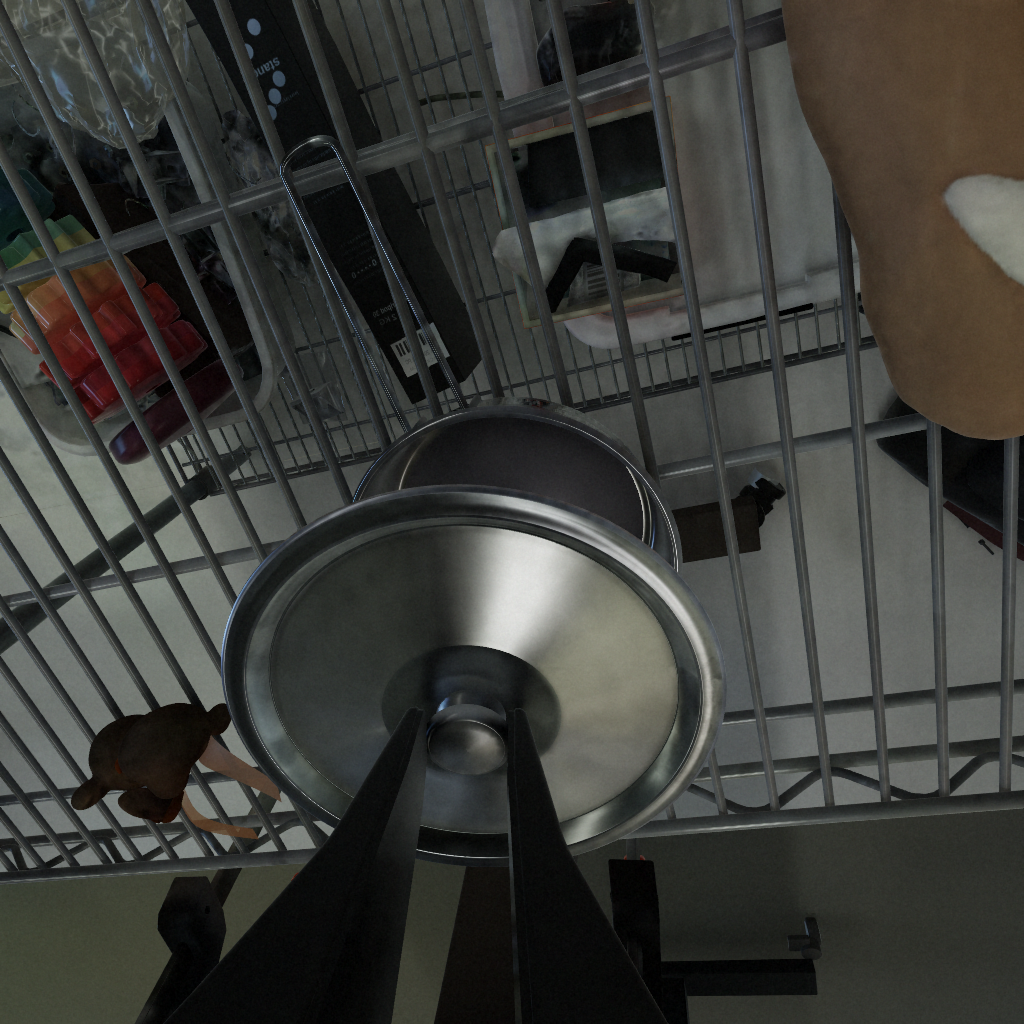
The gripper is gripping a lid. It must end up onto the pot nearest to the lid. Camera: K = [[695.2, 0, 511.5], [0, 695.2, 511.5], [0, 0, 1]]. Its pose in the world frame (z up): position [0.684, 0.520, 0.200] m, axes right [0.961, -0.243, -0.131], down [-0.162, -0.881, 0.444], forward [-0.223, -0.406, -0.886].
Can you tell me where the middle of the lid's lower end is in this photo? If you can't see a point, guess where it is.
[473, 697]
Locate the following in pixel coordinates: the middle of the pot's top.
[508, 571]
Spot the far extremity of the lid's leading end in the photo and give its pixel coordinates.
[438, 830]
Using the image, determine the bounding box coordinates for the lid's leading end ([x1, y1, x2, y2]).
[263, 514, 686, 834]
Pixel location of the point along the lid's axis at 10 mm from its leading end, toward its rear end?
[468, 735]
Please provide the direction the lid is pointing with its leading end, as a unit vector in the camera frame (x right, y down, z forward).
[0.04, -0.48, 0.87]
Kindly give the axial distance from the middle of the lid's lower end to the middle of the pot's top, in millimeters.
63.2 mm
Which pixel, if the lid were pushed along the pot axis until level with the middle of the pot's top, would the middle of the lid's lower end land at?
[513, 545]
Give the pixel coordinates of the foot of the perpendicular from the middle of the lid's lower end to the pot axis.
[467, 728]
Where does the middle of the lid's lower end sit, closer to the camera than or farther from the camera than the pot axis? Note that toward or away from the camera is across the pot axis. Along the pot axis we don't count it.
Closer
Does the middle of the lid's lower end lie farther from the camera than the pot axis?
No
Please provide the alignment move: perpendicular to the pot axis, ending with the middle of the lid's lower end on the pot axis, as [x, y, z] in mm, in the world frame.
[-3.5, -7.9, 0.0]
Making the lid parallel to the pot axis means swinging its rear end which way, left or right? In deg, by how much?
Left, 6°
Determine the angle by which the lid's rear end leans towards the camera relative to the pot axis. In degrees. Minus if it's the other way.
-1
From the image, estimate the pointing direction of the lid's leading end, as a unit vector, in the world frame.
[-0.08, 0.06, -0.99]
